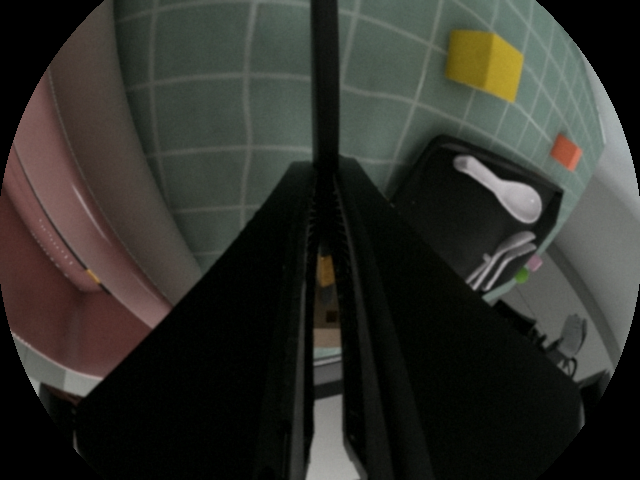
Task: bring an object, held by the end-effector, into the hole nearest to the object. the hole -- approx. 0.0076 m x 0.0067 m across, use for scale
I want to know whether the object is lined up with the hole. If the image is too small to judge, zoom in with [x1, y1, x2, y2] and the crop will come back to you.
[260, 240, 360, 340]
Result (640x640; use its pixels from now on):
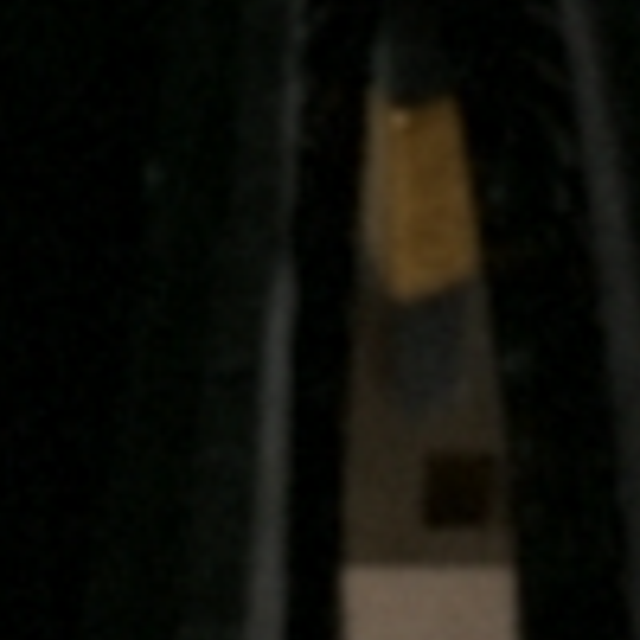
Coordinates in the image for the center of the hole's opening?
(459, 490)
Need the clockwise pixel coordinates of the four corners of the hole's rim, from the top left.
(418, 451), (497, 450), (500, 531), (419, 531)
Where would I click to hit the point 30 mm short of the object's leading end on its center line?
(417, 130)
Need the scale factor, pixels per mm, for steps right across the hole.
11.9
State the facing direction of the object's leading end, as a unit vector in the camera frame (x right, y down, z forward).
[0.01, 0.69, 0.73]
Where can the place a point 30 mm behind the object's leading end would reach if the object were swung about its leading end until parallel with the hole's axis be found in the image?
(420, 118)
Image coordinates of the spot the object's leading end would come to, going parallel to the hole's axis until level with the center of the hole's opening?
(413, 488)
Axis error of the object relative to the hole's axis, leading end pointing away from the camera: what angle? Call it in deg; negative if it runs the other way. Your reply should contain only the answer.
2
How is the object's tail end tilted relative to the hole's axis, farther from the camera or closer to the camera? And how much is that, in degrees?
closer, 2 degrees
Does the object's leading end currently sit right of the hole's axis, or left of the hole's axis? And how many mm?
left, 3.8 mm
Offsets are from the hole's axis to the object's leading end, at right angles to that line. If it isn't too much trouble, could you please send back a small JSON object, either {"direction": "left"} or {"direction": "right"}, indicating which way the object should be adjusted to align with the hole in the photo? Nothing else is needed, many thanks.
{"direction": "right"}
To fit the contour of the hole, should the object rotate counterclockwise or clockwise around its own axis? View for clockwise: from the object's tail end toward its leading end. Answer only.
clockwise
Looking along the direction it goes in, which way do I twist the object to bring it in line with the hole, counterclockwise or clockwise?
Twist it 22° clockwise.
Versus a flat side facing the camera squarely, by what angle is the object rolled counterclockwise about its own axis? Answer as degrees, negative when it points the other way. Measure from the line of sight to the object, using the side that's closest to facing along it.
23
